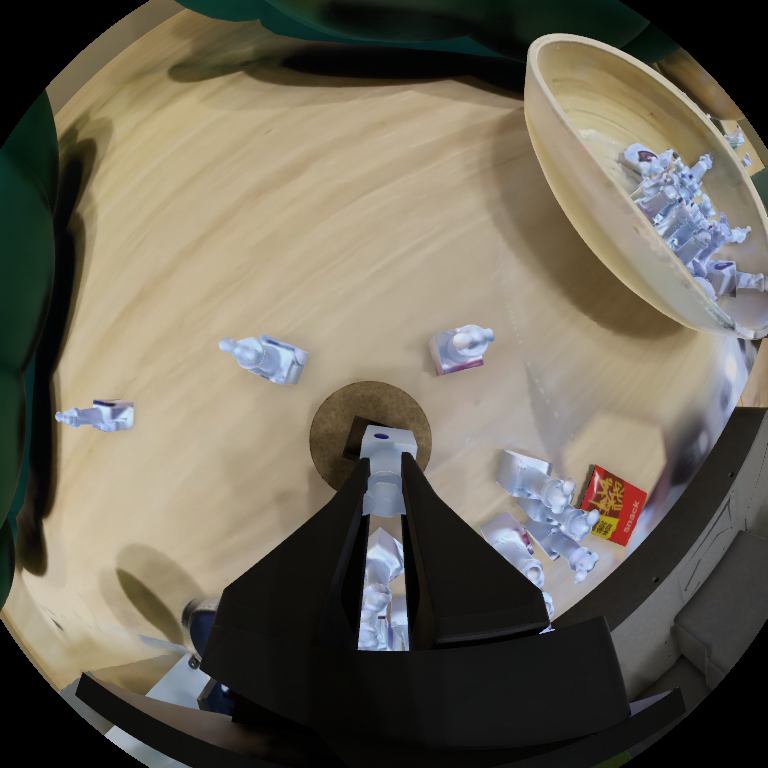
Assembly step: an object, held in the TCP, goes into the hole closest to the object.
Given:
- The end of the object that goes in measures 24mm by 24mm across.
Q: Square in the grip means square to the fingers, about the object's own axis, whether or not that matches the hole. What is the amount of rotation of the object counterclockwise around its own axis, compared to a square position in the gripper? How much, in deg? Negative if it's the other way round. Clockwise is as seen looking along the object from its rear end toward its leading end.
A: -8
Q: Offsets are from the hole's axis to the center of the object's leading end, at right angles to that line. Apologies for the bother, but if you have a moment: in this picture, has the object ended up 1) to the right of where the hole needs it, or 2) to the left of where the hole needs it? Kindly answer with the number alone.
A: 1
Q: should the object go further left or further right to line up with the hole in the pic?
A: further left
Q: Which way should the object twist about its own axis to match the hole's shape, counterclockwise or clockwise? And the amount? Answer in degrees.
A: clockwise, 10°
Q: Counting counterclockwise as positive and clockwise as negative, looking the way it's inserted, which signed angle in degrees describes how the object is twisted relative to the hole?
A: 10°
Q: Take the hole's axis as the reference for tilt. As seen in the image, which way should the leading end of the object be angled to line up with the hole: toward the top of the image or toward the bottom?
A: bottom
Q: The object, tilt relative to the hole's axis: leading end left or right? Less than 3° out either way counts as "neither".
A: neither
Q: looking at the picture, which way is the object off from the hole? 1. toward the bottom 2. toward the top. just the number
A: 1
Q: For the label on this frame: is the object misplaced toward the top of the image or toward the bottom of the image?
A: Bottom
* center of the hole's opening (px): (369, 443)
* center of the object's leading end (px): (387, 449)
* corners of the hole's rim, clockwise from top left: (355, 414), (398, 429), (384, 471), (341, 456)
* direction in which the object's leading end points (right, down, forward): [0.02, -0.05, 1.00]
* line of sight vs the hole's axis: 11°
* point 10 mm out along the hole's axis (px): (368, 446)
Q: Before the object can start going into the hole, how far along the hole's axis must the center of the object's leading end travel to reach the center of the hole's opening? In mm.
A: Can't tell exactly when looking along the axis: about 0 to 6 mm. A look from the side would help.
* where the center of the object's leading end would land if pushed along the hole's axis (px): (387, 448)
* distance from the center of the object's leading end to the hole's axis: 9.8 mm
